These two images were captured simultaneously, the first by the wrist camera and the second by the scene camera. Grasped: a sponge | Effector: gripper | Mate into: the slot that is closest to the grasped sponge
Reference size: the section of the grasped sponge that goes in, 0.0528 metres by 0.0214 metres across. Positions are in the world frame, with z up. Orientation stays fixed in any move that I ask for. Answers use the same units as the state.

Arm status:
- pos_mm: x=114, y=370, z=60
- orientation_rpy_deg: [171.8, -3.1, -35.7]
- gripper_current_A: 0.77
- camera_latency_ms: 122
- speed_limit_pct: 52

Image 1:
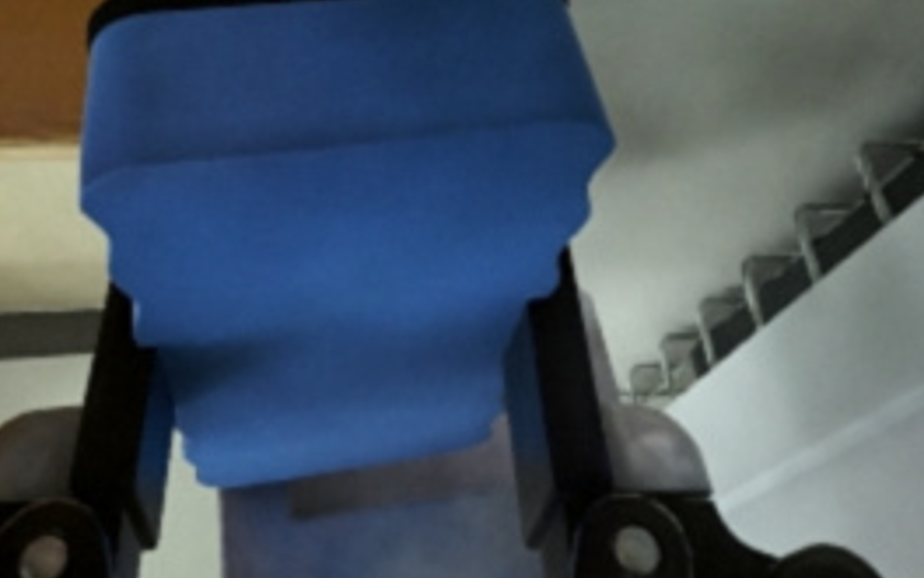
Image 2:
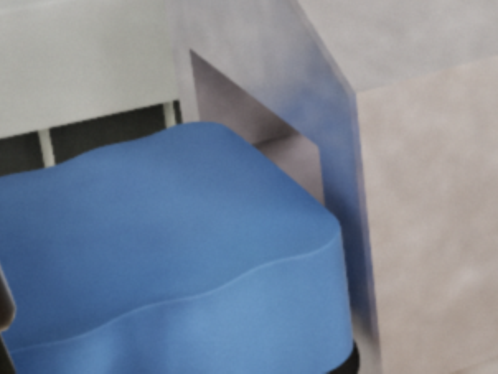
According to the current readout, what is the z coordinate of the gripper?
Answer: 60
